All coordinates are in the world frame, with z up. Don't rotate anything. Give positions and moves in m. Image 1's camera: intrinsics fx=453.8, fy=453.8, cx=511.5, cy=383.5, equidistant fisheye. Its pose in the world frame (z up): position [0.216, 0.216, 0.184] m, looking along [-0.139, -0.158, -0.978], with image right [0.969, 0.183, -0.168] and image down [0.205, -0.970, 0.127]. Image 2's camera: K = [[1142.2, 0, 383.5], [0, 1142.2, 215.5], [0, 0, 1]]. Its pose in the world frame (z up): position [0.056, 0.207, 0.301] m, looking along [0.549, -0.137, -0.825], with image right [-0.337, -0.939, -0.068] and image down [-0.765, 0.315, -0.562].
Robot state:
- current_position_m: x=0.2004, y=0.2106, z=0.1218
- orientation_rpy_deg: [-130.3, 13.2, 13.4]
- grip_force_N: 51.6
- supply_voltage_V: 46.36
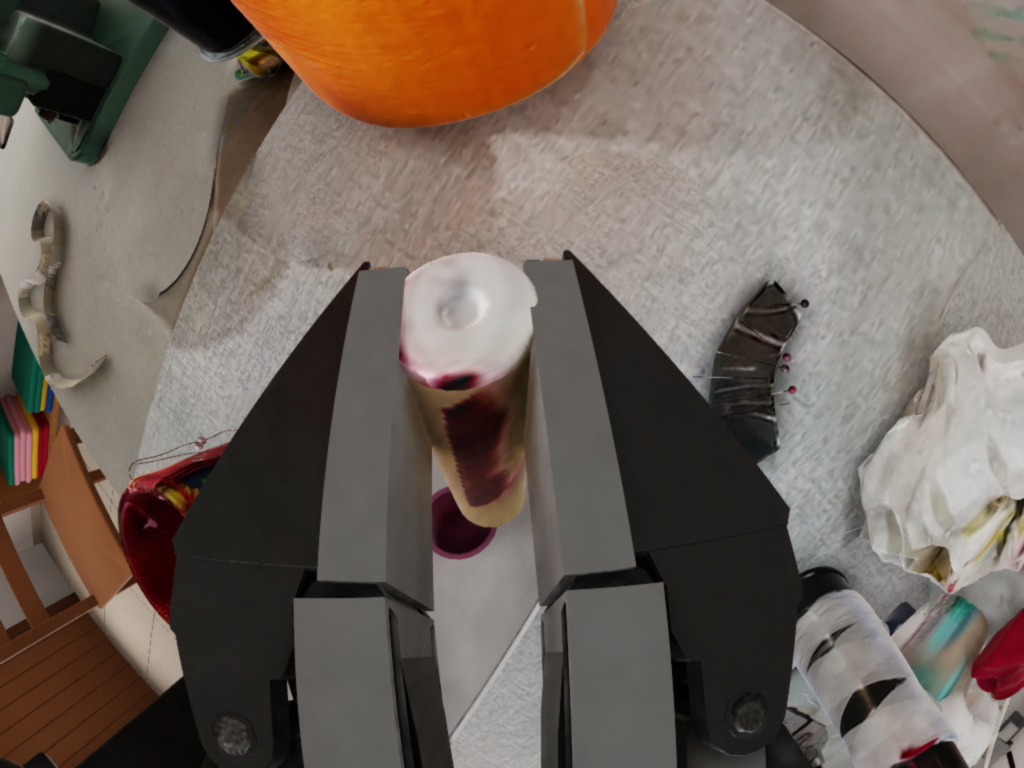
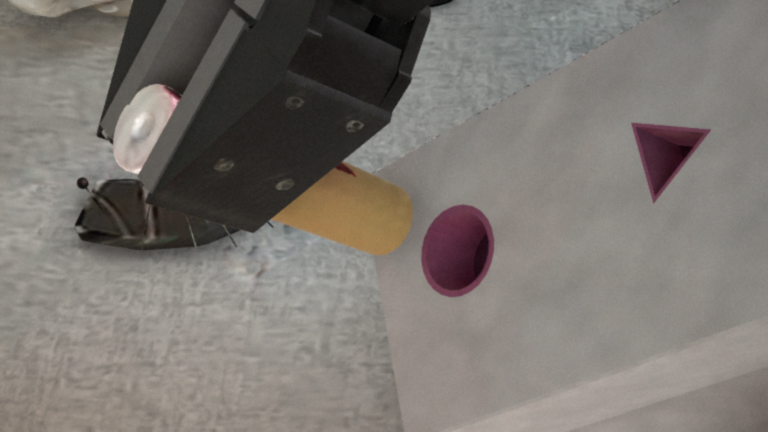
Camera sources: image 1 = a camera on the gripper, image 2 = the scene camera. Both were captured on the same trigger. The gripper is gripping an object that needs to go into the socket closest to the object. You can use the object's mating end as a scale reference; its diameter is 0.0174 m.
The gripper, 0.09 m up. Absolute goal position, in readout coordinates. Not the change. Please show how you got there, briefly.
Now at x=0.2004, y=0.2106, z=0.1218
Move by x=0.0000, y=0.0000, z=0.0900
x: 0.2004 + 0.0000 = 0.2004
y: 0.2106 + 0.0000 = 0.2106
z: 0.1218 + 0.0900 = 0.2118
Answer: x=0.2004, y=0.2106, z=0.2118
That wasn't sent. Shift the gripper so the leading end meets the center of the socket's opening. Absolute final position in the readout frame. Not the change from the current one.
x=0.1916, y=0.1963, z=0.1129
